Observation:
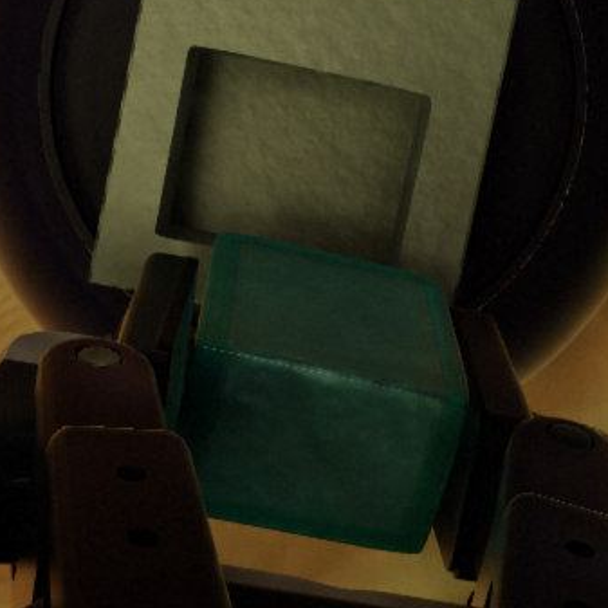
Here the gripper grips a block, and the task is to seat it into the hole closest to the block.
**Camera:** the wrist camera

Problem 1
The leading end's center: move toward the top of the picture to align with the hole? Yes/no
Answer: yes

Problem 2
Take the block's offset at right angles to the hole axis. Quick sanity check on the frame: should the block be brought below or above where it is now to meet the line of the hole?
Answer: Above

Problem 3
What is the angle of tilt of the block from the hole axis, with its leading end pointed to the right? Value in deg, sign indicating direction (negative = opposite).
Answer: -1

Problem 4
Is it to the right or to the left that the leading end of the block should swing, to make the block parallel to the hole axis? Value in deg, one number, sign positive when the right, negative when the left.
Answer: 1

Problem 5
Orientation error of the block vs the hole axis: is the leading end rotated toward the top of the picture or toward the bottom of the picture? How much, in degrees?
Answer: 16 degrees up

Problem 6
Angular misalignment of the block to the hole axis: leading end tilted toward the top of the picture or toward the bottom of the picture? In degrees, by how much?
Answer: 16 degrees up

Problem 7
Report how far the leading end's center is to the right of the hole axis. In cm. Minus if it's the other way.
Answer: 0.28

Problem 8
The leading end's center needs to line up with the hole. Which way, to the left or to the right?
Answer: left

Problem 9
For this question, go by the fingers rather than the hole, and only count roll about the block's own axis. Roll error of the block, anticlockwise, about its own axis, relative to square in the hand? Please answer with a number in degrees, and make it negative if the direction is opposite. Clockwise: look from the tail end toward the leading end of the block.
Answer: -2

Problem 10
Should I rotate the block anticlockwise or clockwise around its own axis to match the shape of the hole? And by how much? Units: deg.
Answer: 2 degrees anticlockwise

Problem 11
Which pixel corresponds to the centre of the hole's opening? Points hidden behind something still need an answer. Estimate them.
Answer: (293, 164)

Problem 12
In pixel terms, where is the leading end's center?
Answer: (311, 327)

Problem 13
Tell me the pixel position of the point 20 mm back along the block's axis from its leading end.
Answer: (313, 394)

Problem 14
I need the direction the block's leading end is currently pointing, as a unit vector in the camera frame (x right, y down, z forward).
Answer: [-0.02, -0.34, 0.94]

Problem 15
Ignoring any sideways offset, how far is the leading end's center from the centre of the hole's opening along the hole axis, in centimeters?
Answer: Hard to tell from nearly end-on: about 1.00 to 3.00 cm. A look from the side would settle it.

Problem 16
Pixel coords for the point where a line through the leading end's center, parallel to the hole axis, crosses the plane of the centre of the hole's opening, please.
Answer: (311, 309)

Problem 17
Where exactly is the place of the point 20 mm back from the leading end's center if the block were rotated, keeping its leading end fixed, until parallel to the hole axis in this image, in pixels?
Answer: (311, 355)
